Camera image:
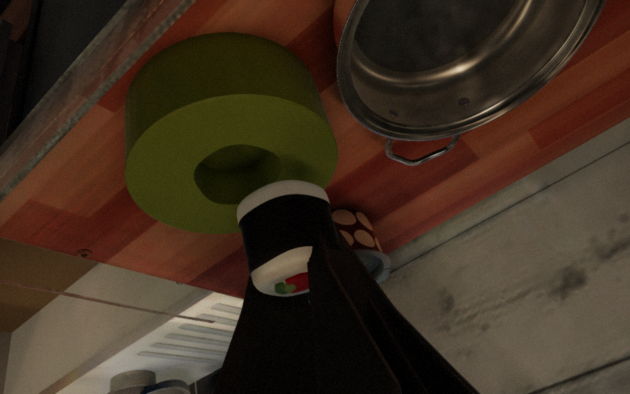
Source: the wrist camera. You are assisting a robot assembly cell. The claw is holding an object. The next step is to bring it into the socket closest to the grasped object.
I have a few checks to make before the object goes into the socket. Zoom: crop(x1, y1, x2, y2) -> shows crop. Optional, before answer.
crop(120, 100, 380, 360)
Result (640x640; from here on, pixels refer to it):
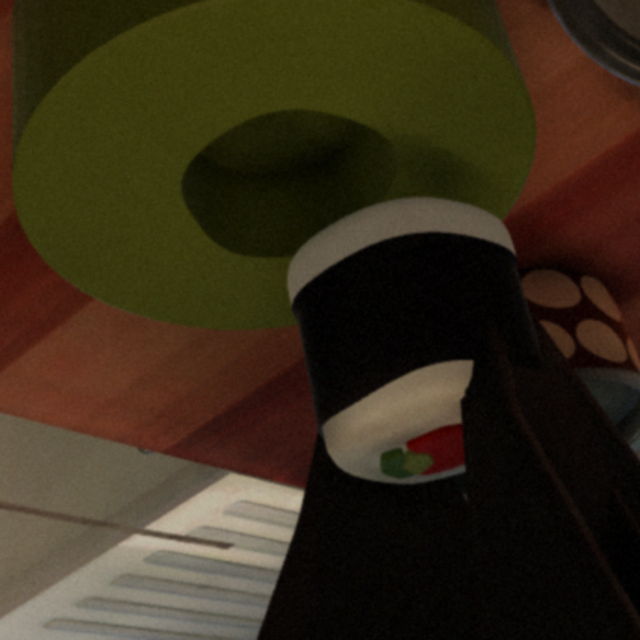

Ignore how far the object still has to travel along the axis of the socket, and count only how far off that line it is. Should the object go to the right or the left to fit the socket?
It should go to the left.

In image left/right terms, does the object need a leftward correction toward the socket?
Yes

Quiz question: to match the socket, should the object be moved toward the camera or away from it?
Away from it

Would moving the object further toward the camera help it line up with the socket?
No

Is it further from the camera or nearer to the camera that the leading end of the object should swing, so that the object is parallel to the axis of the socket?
Further

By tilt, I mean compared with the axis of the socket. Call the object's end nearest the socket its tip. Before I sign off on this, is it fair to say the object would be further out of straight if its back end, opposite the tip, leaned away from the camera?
Yes

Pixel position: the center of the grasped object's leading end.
(392, 257)

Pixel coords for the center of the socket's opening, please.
(289, 188)

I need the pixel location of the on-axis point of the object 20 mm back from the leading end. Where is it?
(421, 376)

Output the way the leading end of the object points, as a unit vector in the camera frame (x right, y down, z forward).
[-0.24, -0.84, 0.49]

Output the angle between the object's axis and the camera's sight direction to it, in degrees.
60°

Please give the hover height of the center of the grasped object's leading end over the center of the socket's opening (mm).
20.0 mm

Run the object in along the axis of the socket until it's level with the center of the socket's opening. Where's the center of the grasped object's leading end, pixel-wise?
(368, 157)
